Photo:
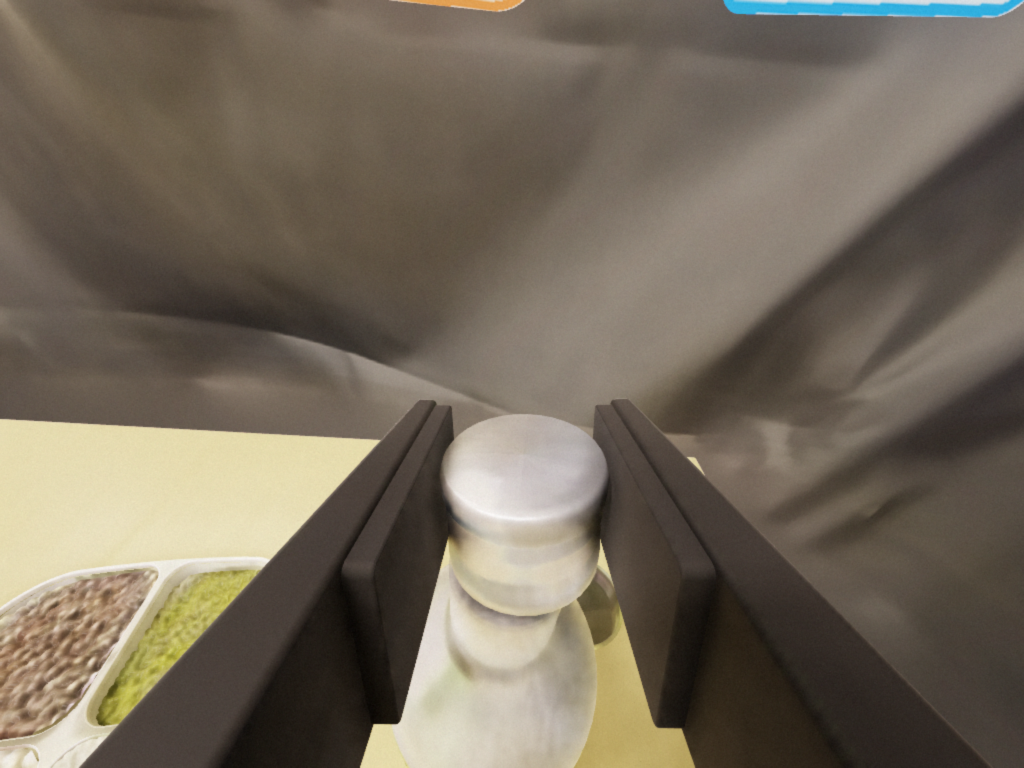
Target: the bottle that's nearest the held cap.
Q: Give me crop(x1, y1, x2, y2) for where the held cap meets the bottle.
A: crop(350, 380, 720, 750)
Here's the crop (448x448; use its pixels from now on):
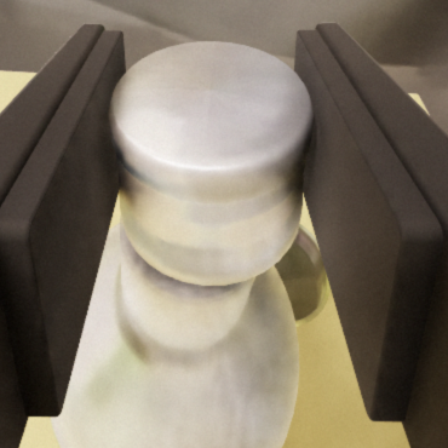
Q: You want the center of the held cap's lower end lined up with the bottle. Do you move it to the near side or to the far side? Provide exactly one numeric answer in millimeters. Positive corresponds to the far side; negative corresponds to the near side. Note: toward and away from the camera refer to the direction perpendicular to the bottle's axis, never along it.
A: 2.5
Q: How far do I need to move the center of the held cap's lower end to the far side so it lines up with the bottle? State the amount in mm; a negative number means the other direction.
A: 2.5
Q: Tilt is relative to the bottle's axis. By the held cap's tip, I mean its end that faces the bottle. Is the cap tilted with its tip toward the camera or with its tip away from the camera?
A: It's tilted 9° with its tip toward the camera.
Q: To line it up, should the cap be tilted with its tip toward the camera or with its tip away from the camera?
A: Tilt it 9° with its tip away from the camera.
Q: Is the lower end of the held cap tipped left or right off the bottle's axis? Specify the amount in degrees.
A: Right, 7 degrees
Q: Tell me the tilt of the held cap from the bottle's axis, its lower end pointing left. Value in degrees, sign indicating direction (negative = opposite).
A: -7
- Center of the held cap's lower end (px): x=210, y=200
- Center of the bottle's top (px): x=194, y=218
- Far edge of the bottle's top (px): x=206, y=155
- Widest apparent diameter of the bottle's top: 151 px
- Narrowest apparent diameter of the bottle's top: 144 px
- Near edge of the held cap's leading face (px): x=193, y=289
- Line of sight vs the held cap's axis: 40 degrees
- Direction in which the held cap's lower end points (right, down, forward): [0.01, 0.90, 0.44]
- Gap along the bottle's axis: 11.0 mm
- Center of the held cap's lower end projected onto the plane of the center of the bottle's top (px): x=203, y=234
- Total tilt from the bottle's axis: 11 degrees
